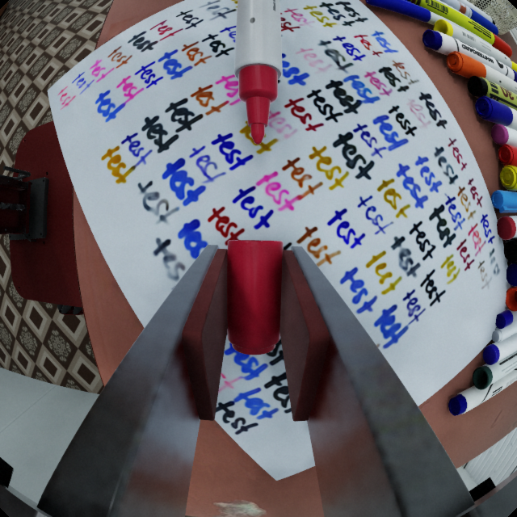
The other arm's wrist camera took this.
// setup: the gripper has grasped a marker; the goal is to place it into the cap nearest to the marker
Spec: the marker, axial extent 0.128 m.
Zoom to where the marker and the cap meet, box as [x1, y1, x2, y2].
[160, 50, 390, 280]
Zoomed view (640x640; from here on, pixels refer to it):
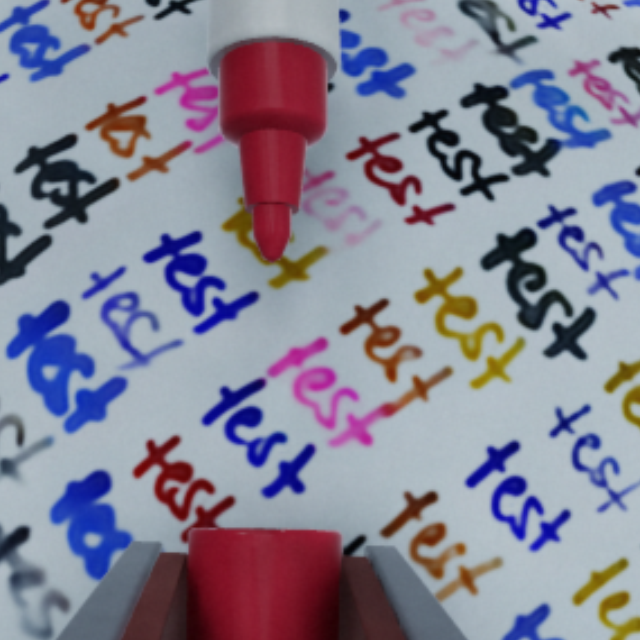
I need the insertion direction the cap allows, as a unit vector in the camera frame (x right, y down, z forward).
[-0.02, 1.00, 0.08]
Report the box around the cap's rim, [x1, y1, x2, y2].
[199, 528, 331, 530]
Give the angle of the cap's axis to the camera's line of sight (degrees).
89.5°
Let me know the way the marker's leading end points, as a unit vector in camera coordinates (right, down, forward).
[-0.01, 0.98, 0.22]
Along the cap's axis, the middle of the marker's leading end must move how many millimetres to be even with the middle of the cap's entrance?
31.2 mm
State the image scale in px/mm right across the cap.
9.5
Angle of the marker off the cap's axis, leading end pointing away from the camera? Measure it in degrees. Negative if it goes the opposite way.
+8.0
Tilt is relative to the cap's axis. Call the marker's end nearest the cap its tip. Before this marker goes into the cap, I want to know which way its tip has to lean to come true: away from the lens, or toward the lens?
Toward the lens
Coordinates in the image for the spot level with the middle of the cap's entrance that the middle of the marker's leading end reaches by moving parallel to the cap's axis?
(266, 528)
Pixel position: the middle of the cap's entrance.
(265, 529)
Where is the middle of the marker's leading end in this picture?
(271, 263)
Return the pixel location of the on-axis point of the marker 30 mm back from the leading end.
(273, 47)
